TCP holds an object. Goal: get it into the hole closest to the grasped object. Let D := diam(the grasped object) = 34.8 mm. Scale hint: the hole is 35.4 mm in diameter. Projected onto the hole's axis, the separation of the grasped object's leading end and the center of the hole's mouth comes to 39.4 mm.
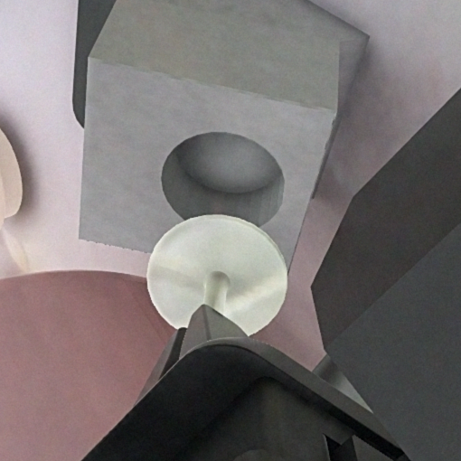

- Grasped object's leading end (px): (217, 278)
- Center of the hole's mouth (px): (223, 185)
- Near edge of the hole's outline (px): (232, 133)
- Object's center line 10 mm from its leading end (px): (214, 297)
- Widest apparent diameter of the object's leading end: 139 px
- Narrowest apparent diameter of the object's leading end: 123 px
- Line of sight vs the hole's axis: 37°
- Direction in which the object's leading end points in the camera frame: [0.03, -0.48, 0.88]
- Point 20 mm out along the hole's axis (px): (214, 229)
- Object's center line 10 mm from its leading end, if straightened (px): (212, 306)
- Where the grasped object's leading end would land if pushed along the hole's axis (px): (234, 185)
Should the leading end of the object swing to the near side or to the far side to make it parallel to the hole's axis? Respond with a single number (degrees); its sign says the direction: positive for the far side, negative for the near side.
-15
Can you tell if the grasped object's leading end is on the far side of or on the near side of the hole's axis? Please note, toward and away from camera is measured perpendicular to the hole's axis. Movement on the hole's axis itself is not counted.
Near side
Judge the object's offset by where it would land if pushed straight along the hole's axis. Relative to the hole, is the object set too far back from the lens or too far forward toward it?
Too far forward toward the lens, 0.8 mm.
